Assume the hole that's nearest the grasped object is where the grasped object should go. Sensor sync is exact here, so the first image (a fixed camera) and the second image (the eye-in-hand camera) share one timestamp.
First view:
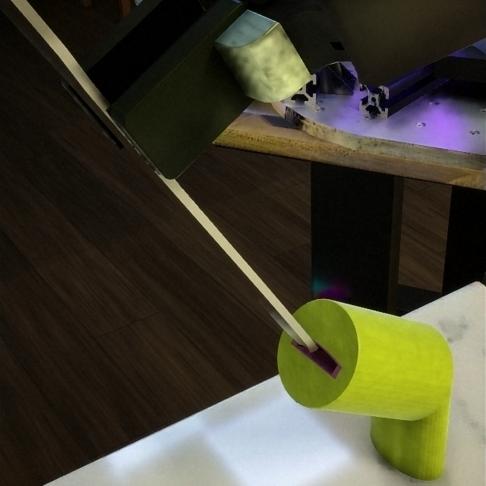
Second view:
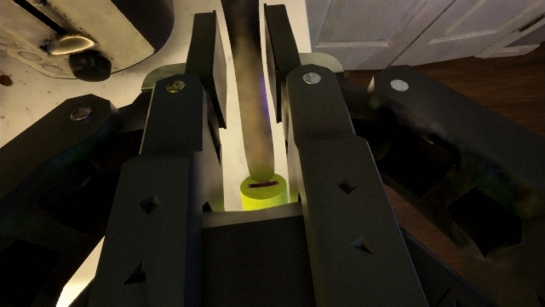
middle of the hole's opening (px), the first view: [316, 352]
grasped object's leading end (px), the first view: [308, 346]
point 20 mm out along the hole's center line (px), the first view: [271, 344]
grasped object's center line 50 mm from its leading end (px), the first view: [231, 256]
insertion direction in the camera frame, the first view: [0.72, 0.20, 0.66]
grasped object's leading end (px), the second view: [263, 181]
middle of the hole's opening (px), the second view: [263, 184]
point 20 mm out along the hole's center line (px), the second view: [260, 160]
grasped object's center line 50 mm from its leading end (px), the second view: [257, 134]
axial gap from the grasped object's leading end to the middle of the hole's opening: 0.0043 m
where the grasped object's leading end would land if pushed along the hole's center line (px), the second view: [263, 186]
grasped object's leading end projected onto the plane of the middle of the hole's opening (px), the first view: [318, 348]
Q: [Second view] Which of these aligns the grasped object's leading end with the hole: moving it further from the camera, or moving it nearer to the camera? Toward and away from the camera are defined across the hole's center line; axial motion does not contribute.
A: further
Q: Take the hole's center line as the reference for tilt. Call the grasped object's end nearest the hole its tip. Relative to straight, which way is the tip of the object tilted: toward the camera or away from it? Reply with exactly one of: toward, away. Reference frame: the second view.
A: away
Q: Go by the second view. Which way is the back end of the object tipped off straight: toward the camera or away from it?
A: The back end is tipped toward the camera.
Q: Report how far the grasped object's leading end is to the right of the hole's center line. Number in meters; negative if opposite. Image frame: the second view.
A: 0.0002
